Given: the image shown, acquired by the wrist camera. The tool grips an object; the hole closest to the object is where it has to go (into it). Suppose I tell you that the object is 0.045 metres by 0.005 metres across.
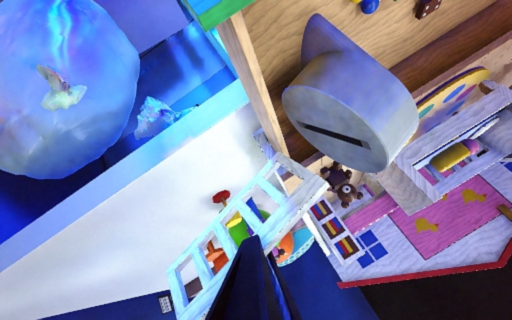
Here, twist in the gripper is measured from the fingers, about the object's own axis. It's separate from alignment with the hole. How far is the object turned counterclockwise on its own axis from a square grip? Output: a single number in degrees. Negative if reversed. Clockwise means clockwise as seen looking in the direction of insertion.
1.8

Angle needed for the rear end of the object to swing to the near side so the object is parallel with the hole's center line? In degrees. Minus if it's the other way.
2.7

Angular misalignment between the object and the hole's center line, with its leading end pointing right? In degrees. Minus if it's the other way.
2.8

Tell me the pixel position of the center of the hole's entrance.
(328, 133)

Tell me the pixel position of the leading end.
(301, 166)

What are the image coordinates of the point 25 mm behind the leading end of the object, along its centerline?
(272, 197)

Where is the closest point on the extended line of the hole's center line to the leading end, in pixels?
(300, 166)

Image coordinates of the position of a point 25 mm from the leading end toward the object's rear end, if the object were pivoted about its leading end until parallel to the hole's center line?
(273, 199)

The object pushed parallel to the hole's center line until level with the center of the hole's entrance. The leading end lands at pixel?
(328, 133)

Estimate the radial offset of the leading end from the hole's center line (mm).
0.3
